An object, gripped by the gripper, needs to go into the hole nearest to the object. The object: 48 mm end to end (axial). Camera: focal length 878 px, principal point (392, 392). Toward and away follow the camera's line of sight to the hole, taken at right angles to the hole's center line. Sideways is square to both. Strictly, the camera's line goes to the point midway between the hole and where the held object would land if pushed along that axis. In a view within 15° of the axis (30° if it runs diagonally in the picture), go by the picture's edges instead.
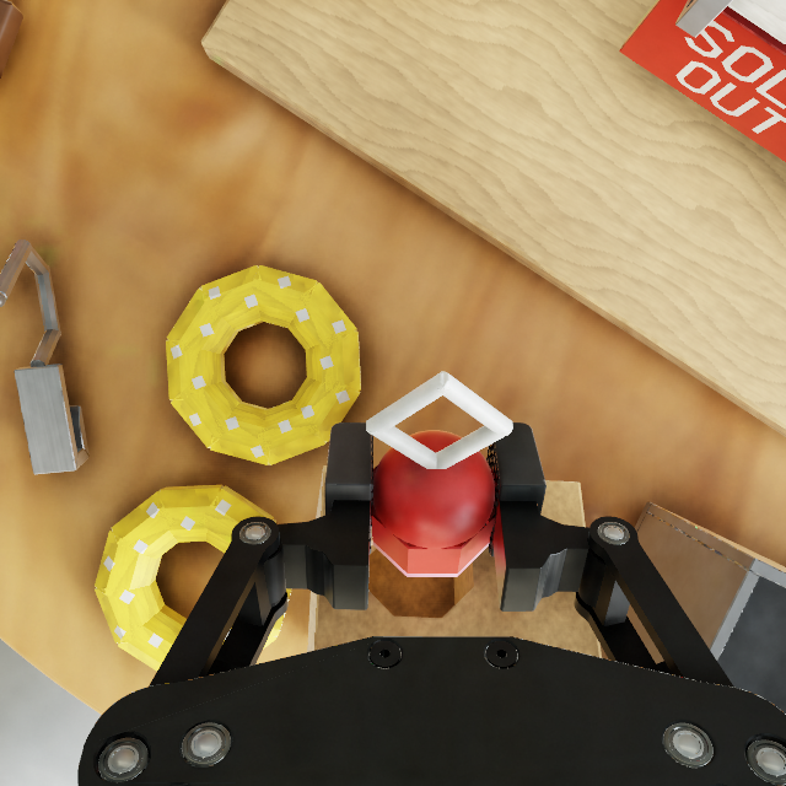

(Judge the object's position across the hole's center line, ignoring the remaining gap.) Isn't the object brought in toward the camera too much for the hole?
No
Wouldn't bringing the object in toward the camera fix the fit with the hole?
Yes
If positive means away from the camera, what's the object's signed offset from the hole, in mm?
+2.4 mm
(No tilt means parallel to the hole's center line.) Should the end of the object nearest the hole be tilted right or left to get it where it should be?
left
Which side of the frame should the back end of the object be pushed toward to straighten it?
Right
